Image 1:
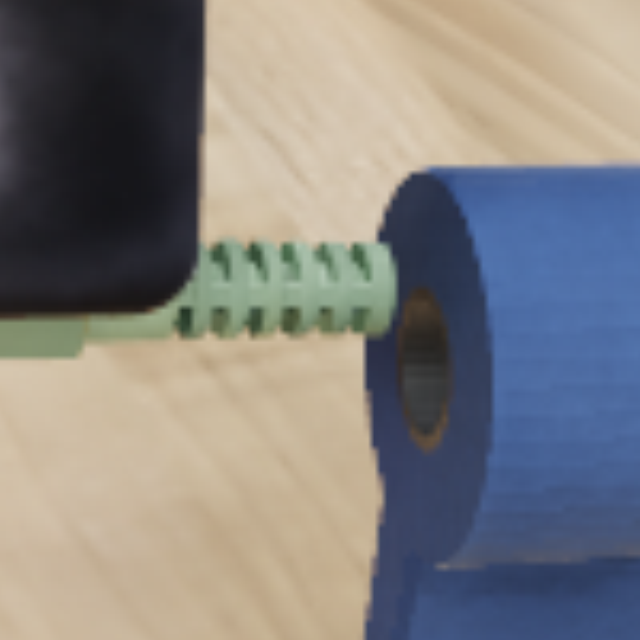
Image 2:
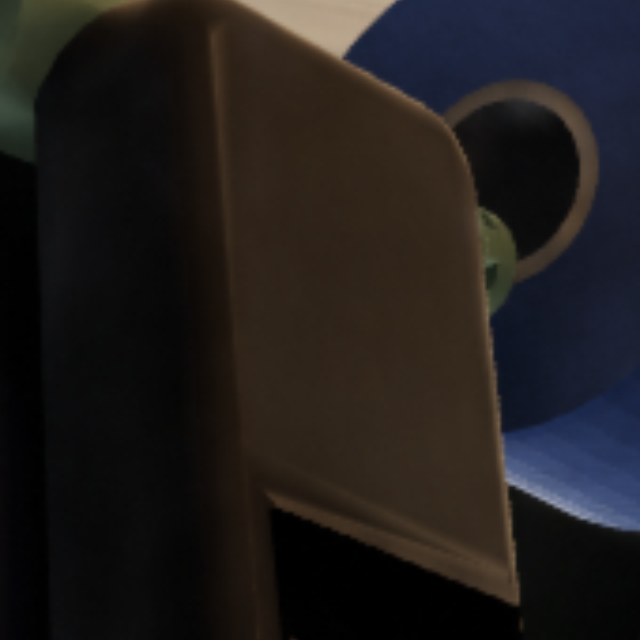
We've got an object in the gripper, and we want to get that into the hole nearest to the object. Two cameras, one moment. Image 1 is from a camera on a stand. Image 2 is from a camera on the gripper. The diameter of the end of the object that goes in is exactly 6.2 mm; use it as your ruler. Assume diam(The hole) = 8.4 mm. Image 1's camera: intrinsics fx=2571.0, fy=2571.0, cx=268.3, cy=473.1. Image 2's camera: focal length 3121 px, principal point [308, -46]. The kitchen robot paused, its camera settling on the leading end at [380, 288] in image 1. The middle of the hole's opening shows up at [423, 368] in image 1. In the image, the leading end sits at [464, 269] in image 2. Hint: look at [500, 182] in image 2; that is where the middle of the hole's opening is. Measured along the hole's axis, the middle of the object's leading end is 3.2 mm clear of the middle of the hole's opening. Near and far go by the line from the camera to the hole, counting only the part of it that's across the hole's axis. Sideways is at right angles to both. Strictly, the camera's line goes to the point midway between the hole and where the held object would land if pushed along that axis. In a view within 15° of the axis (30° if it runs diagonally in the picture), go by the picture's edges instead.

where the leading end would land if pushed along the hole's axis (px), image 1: [429, 287]
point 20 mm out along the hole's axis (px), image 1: [107, 382]
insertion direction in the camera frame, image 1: [0.96, -0.05, 0.26]
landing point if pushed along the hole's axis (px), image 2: [497, 289]

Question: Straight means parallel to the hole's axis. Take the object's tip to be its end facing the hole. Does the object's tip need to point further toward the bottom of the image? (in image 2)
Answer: Yes

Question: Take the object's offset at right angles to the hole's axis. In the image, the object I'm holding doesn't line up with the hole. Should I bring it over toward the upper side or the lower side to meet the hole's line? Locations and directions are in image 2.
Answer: upper

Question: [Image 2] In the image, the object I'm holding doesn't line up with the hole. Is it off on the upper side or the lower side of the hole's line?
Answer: lower
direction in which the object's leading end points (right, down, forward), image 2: [0.55, 0.33, 0.77]
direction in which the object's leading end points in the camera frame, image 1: [0.95, -0.02, 0.30]
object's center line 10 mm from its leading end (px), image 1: [222, 288]
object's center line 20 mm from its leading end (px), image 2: [213, 146]

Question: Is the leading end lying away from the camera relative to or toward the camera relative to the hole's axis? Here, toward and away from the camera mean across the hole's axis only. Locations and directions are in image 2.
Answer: toward

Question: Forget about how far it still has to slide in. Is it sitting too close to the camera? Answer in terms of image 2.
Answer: Yes

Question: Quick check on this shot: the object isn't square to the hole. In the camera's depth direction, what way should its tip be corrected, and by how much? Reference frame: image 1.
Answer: Toward the camera, 2°

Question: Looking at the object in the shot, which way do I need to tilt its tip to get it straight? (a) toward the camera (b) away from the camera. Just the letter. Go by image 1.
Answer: a

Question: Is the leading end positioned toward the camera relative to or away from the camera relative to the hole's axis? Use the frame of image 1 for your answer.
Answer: toward

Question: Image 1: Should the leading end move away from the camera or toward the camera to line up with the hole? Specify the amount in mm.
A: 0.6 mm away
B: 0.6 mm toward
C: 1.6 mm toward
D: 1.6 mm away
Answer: D

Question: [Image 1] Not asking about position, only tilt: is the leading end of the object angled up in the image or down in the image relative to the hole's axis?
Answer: down

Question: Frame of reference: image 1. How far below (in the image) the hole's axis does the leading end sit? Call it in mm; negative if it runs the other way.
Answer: -5.0

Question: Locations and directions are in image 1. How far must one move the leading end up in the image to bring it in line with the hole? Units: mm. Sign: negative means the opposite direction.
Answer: -5.0
